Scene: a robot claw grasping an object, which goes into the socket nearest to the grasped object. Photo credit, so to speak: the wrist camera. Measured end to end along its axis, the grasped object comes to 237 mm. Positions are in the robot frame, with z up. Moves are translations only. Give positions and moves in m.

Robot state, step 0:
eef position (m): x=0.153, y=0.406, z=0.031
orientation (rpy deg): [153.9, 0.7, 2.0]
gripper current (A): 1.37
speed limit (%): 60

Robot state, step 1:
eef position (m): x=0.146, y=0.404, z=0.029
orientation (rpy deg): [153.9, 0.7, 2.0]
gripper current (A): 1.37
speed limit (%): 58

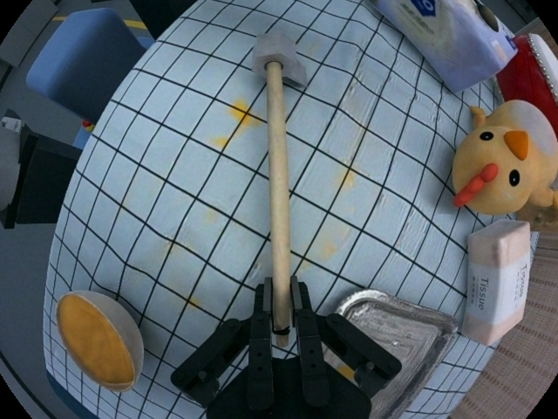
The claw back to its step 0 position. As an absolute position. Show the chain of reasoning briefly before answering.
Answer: Now at x=0.146, y=0.404, z=0.029
Move by x=0.007, y=0.002, z=0.002
x: 0.146 + 0.007 = 0.153
y: 0.404 + 0.002 = 0.406
z: 0.029 + 0.002 = 0.031
=> x=0.153, y=0.406, z=0.031
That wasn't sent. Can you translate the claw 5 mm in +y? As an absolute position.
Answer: x=0.146, y=0.409, z=0.029
